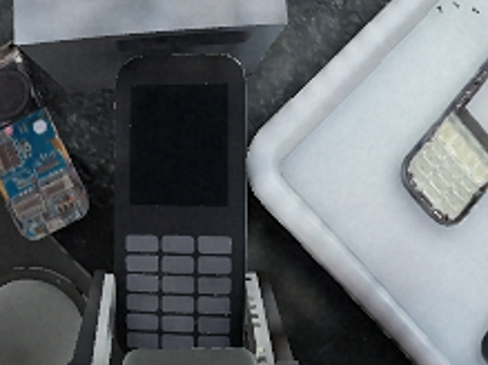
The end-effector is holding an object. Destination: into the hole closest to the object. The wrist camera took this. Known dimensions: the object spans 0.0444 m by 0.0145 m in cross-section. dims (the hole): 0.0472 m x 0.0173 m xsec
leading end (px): (181, 57)
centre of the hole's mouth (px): (182, 40)
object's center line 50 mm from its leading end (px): (181, 204)
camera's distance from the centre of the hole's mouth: 18.7 cm
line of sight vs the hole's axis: 75°
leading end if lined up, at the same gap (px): (183, 55)
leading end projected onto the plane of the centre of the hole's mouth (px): (180, 43)
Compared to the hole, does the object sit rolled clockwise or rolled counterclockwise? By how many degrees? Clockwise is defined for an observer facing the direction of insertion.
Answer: counterclockwise, 8°
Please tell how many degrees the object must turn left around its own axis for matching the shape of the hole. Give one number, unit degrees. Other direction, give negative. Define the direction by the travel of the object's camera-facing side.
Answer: -8
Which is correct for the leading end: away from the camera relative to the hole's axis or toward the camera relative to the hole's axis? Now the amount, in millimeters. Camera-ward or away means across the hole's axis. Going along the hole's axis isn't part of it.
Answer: Hard to tell from this view: somewhere between 1.0 mm toward and 12.0 mm away. I'd look again from closer, or from another side.
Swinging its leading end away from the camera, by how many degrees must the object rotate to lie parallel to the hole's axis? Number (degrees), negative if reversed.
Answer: 0
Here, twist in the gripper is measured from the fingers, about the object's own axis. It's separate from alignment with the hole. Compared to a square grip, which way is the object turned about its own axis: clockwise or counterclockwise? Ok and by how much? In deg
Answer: counterclockwise, 9°
